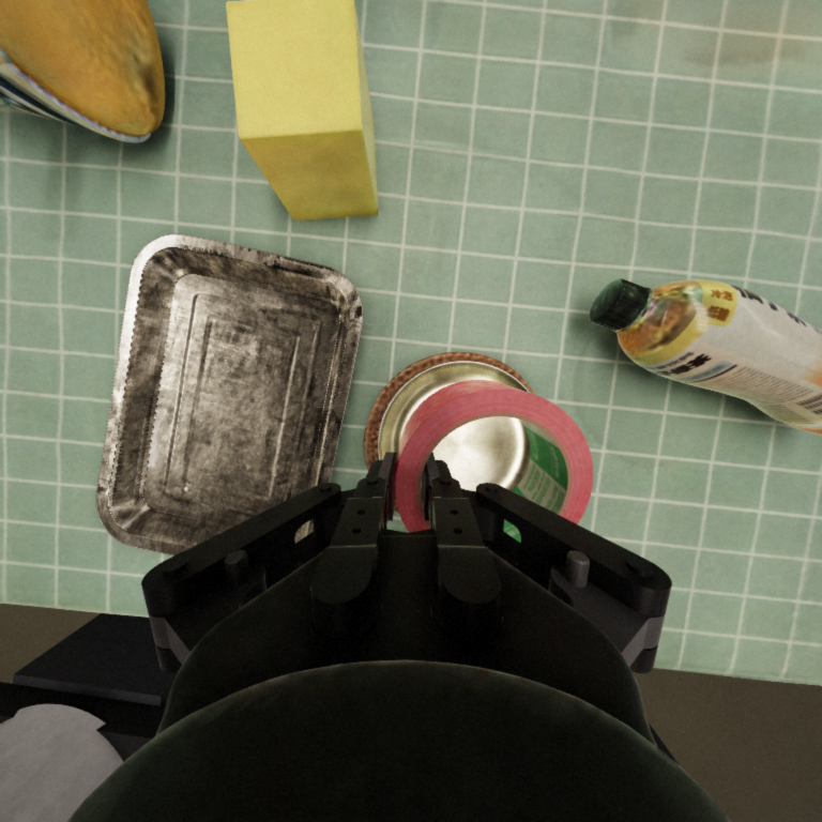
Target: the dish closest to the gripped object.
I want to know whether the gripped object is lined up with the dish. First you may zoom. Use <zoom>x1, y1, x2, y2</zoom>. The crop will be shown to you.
<zoom>330, 290, 610, 570</zoom>
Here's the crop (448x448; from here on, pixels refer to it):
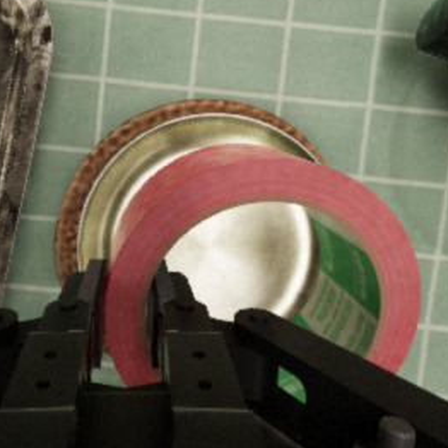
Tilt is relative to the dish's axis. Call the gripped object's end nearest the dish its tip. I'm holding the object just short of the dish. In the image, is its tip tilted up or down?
Up
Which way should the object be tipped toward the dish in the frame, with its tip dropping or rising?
dropping
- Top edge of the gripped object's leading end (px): [237, 143]
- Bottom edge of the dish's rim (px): [212, 380]
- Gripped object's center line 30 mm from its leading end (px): [250, 297]
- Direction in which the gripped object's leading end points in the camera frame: [0.00, -0.22, 0.97]
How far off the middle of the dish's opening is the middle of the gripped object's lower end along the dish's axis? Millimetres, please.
Can't tell exactly at this size: roughly 25 to 48 mm. A closer look would settle it.
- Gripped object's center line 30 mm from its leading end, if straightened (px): [250, 284]
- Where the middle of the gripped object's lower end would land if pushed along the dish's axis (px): [214, 249]
